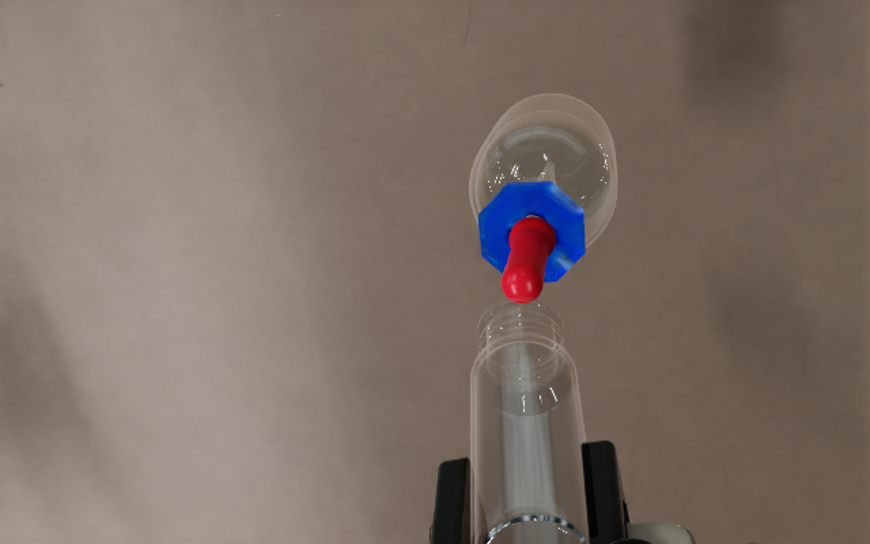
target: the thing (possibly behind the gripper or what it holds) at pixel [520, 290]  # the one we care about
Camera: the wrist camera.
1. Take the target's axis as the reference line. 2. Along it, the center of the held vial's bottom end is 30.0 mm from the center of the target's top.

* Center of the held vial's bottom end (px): (520, 329)
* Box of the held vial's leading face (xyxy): [476, 295, 563, 362]
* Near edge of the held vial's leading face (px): (529, 296)
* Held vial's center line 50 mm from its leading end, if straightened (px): (497, 431)
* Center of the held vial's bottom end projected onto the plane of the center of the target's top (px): (530, 284)
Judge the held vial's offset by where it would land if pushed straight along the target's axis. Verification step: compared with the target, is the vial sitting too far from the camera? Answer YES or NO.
NO
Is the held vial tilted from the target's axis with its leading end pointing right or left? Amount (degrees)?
Left, 10°
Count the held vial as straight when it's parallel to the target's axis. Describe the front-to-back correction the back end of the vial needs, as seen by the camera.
Leaning toward the camera
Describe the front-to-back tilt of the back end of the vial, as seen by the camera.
Leaning away from the camera
